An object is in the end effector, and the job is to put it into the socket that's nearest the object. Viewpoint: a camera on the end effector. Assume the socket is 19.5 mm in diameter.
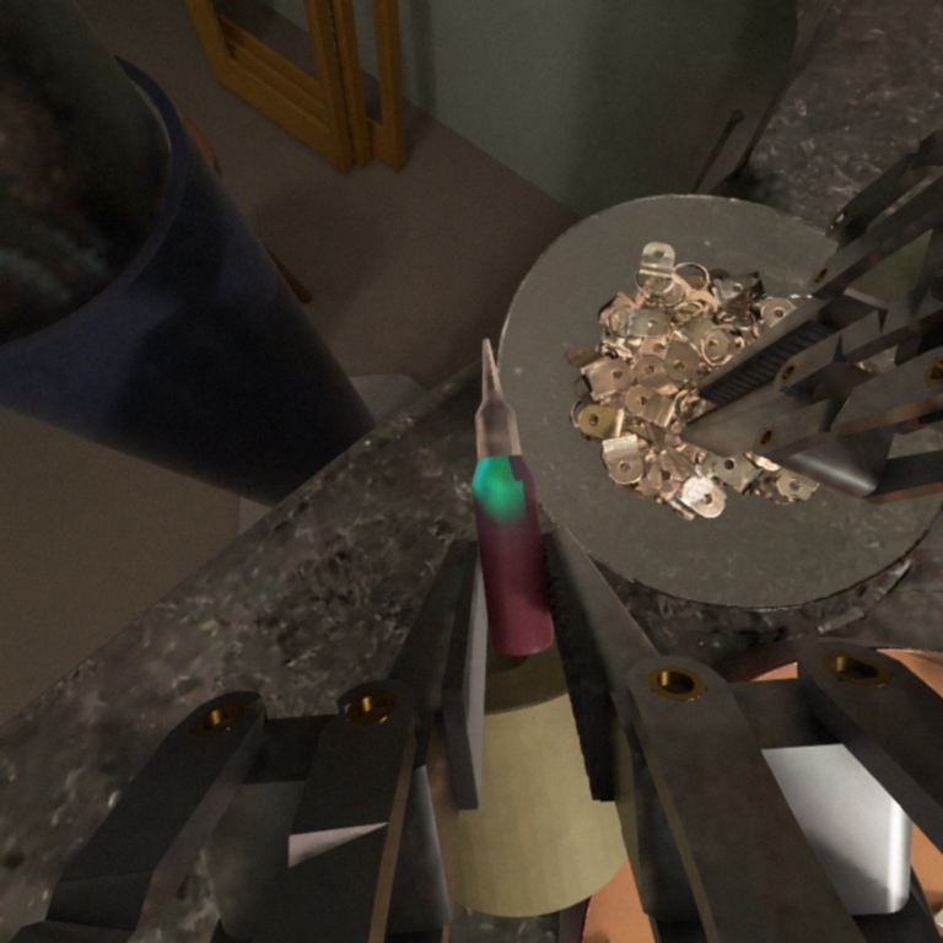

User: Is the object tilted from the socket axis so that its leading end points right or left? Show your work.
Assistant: Leading end at (522, 644)
50 mm back along its center line: (500, 461)
If it were straight, that would be at (490, 462)
The difference has a component of 10.0 px right
At about 3.64 px/mm, that's 10.0 / 3.64 = 2.7 mm
Its rear end leans asin(2.7 / 50) = 3° that way, so its leading end points left
Answer: Left
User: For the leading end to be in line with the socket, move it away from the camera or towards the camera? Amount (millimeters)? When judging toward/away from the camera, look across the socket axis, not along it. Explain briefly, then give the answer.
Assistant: Leading end at (522, 644), socket at (498, 660)
Gap along the axis ≈ 11.9 mm
Pushed straight in, it lands at (529, 687)
Its miss has a component of 32.4 px towards the camera
Scale that way ≈ 1.4 px/mm
Offset = 32.4 / 1.4 = 23.1 mm
Answer: Away, 23.1 mm
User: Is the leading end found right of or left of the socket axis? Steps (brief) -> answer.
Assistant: Leading end at (522, 644), socket at (498, 660)
Gap along the axis ≈ 11.9 mm
Pushed straight in, it lands at (529, 687)
Its miss has a component of 26.4 px right
Scale that way ≈ 3.38 px/mm
Offset = 26.4 / 3.38 = 7.8 mm
Answer: Right
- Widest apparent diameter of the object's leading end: 64 px
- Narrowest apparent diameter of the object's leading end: 22 px
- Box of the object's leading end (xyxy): [490, 633, 554, 656]
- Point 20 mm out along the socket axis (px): (487, 598)
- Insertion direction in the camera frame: [0.17, 0.98, -0.03]
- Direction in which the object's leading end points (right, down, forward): [0.12, 0.99, -0.04]
